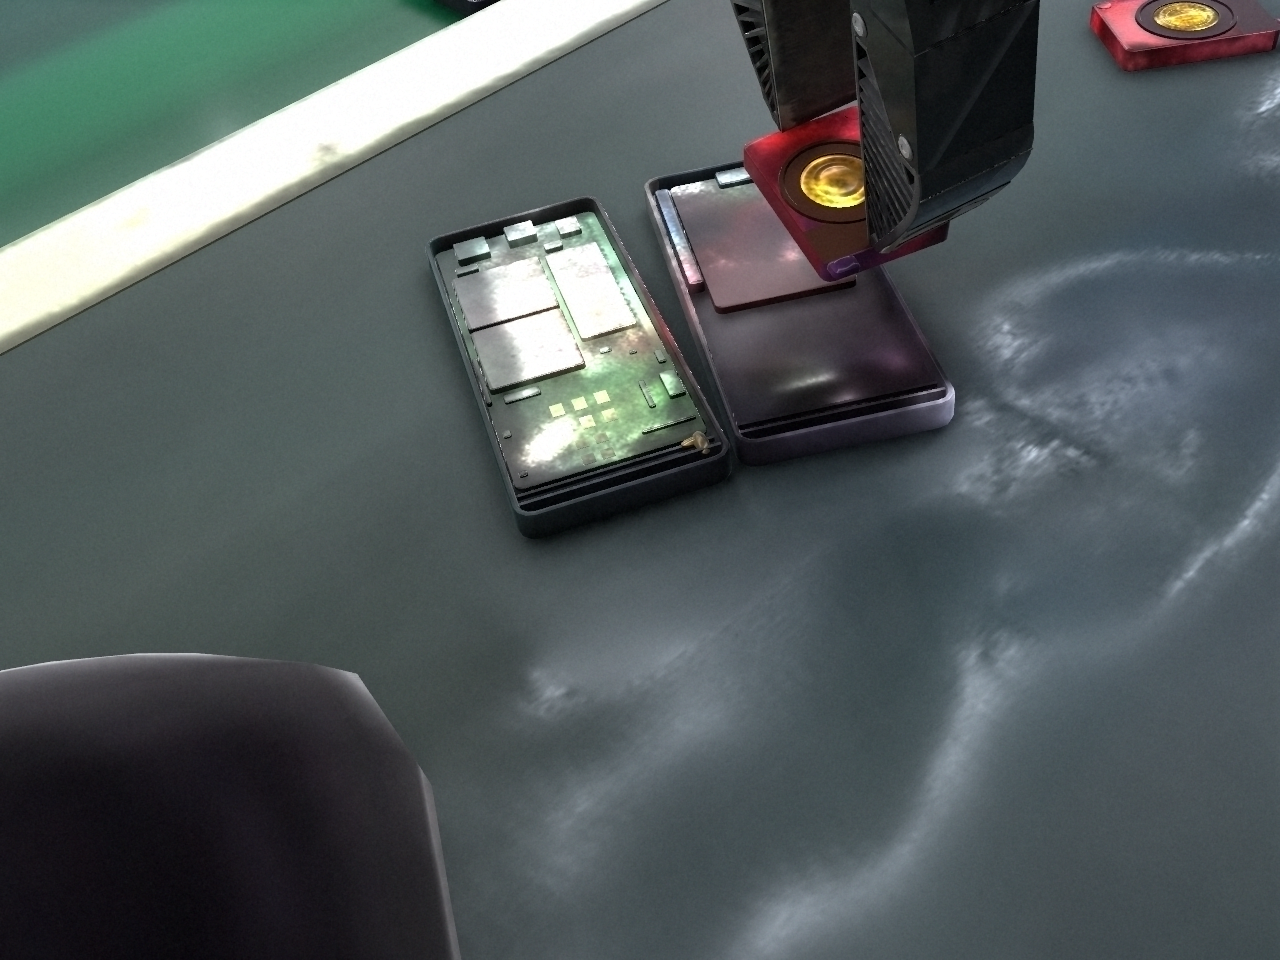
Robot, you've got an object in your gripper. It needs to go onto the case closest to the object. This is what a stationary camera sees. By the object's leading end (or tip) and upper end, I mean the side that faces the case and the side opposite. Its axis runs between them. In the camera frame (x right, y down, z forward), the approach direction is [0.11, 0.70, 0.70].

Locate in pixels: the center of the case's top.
[782, 276]

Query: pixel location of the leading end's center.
[842, 201]

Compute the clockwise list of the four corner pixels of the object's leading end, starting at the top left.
[740, 164], [858, 123], [951, 240], [825, 287]

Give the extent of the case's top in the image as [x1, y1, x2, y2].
[639, 142, 962, 448]

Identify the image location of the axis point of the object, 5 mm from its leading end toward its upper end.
[843, 185]

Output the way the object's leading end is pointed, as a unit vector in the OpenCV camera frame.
[0.09, 0.58, 0.81]

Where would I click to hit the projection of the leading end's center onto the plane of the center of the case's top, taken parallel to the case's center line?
[842, 255]

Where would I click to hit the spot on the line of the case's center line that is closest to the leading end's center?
[779, 222]

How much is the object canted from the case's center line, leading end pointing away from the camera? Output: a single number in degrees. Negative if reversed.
9.3

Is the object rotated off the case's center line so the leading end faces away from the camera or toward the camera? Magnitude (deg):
Away, 9.3 degrees

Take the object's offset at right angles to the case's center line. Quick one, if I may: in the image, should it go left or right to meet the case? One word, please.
left

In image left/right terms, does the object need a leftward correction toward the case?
Yes

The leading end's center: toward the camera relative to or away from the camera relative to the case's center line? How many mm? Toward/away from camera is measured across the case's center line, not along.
Away, 7.4 mm

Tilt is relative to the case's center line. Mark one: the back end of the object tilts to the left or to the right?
right

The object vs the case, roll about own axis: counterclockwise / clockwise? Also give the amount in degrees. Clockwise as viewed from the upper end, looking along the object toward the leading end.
Counterclockwise, 10.0 degrees

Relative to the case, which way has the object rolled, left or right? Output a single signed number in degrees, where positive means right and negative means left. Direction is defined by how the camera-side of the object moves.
10.0
